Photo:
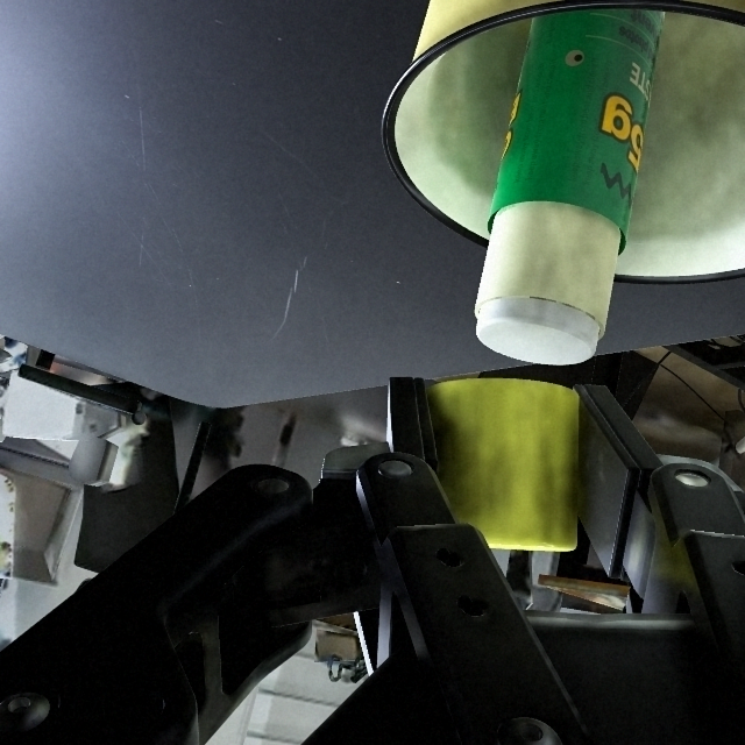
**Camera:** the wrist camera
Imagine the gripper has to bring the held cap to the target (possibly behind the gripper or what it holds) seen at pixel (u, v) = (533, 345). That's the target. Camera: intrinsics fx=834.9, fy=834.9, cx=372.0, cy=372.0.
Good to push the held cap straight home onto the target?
No. Tilt the held cap's tail end 10 degrees left and 4 degrees to the near side, pivoting on its leading end. Shift the held cap 4 mm right and 4 mm to the far side. Then guide it straight on.

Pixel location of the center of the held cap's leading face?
(501, 394)

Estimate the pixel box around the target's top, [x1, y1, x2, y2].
[475, 320, 595, 366]

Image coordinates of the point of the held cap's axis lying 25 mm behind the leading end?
(497, 521)

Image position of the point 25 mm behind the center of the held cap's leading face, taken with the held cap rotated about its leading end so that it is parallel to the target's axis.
(475, 517)

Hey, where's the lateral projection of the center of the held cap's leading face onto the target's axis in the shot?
(522, 404)

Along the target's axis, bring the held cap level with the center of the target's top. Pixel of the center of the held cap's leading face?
(513, 334)
